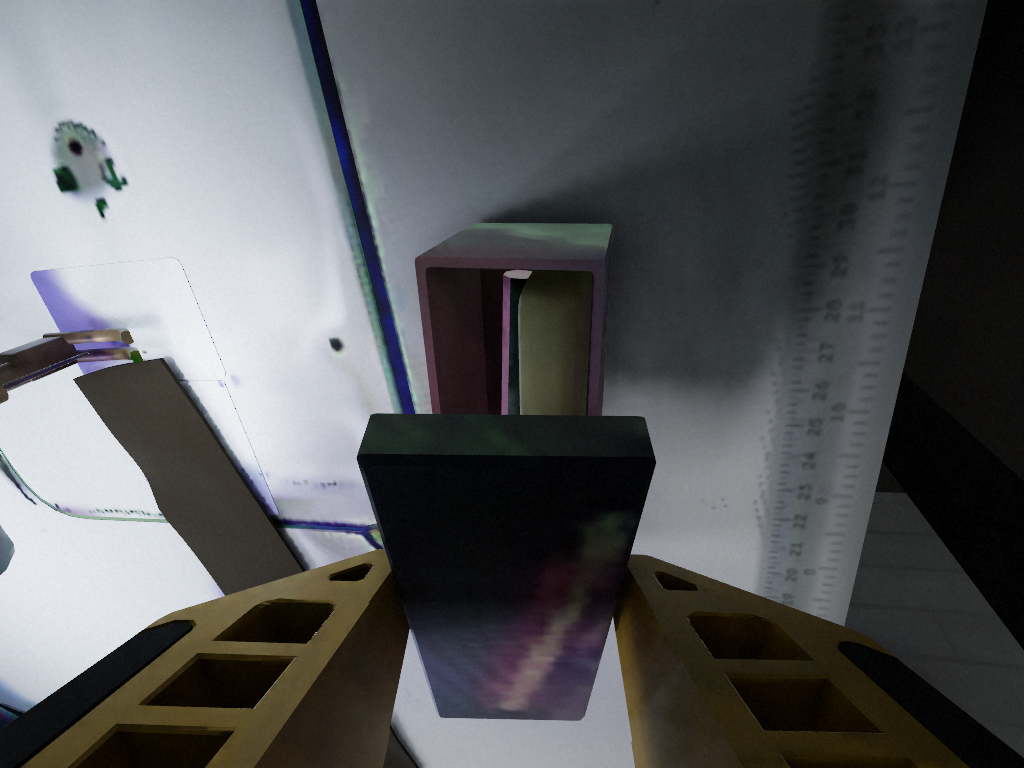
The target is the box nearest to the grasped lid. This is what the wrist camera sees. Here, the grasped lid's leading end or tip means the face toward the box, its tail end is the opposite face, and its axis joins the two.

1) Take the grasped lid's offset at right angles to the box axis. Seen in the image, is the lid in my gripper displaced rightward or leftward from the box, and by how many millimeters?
Rightward, 5 mm

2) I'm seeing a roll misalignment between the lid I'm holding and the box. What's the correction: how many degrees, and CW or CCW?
3° CCW

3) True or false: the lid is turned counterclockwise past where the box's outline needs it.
False

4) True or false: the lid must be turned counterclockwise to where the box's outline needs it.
True

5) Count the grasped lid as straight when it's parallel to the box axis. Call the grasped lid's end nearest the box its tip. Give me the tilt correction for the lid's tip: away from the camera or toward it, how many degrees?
Away from the camera, 11°

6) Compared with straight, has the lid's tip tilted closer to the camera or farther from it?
Closer to the camera.

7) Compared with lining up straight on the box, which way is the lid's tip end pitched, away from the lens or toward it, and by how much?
Toward the lens, 11°

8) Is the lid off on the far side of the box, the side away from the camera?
Yes

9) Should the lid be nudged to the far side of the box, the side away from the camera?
No

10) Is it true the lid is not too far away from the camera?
No

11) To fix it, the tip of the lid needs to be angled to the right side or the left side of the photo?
It needs to be angled to the right side.

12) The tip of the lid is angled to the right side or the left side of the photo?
It is angled to the left side.

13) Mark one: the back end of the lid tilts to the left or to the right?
right
